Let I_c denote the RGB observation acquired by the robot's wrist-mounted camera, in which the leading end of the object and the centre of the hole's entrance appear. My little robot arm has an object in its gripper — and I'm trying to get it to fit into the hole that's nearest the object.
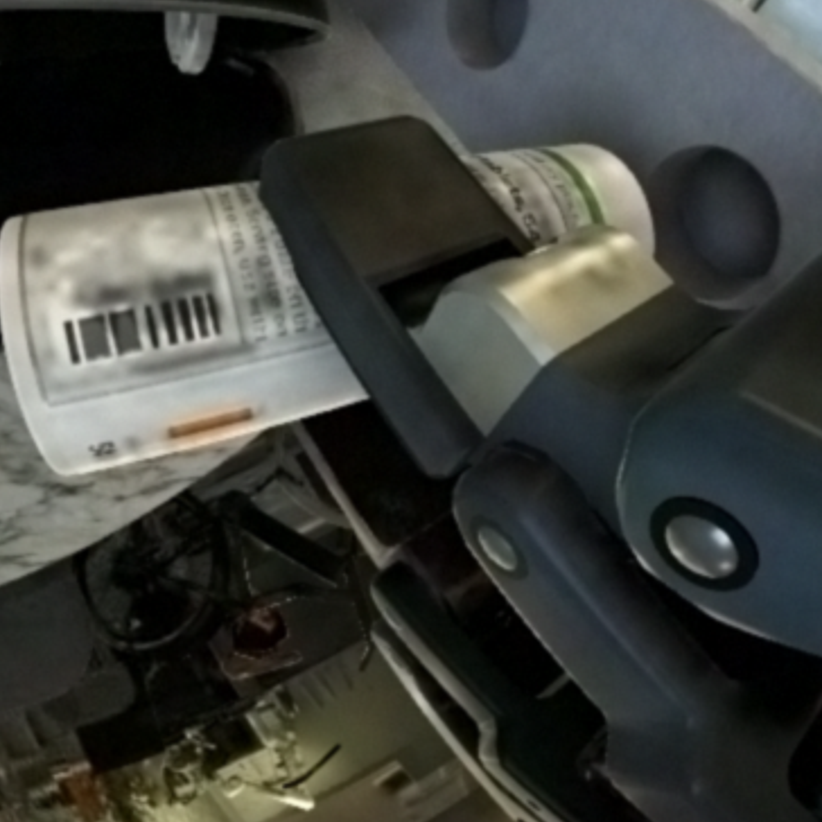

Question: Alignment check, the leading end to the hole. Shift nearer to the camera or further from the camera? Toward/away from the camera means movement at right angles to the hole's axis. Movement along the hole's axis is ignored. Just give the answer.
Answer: nearer

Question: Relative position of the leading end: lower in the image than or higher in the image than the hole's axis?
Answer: higher

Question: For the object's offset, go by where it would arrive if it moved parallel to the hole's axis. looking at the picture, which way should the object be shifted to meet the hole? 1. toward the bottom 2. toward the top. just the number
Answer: 1

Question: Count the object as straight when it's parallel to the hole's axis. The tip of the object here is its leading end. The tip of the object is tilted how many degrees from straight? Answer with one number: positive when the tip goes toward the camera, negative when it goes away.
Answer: +7°

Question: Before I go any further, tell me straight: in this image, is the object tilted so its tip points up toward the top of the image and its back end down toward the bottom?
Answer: No

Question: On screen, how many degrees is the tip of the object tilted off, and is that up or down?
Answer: 3°, down

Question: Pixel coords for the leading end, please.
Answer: (587, 230)

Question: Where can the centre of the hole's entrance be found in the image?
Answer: (705, 224)

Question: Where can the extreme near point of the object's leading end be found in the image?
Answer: (649, 207)

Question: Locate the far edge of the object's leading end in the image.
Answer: (537, 249)

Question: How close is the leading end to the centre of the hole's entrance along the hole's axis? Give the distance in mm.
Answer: 22.7 mm

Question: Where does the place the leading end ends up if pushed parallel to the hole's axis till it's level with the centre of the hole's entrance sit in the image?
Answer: (659, 209)
